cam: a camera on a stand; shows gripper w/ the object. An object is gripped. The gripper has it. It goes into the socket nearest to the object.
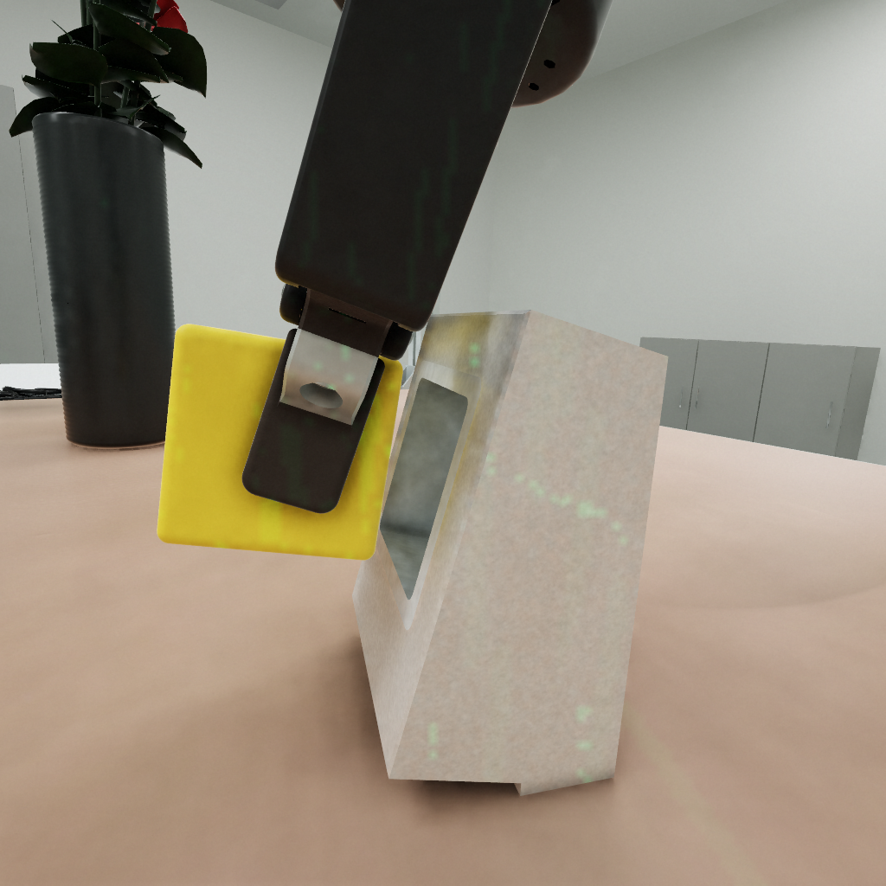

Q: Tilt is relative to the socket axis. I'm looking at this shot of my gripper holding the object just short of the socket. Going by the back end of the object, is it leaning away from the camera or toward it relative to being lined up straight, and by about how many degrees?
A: Away from the camera, 5.7°

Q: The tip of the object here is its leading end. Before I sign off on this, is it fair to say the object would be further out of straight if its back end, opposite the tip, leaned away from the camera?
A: Yes

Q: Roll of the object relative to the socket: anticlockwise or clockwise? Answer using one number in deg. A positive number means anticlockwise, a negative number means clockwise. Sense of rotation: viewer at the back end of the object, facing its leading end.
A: 1.6

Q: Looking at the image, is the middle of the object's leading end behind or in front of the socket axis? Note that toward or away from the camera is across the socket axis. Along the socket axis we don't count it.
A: Behind

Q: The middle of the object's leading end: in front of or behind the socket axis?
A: Behind

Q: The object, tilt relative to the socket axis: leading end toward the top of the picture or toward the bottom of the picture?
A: Up

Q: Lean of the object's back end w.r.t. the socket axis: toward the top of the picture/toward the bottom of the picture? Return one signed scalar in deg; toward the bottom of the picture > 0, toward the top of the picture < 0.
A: 5.3

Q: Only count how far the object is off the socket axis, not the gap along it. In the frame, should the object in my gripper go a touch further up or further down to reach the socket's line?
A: down

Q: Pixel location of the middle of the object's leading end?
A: [381, 446]

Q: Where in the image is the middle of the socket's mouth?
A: [415, 474]

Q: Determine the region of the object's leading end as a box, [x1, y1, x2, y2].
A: [365, 357, 405, 563]

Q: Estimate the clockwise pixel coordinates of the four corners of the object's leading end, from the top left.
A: [387, 357], [405, 362], [374, 563], [365, 505]

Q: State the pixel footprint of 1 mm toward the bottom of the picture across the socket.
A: 3.5

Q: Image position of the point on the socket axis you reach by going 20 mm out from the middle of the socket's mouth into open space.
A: [346, 459]

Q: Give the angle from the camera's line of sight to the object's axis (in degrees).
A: 84.2

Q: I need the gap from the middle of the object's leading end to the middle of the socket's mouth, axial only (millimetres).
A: 11

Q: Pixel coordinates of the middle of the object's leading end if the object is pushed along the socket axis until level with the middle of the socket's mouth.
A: [416, 454]

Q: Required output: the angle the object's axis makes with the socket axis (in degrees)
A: 7.8
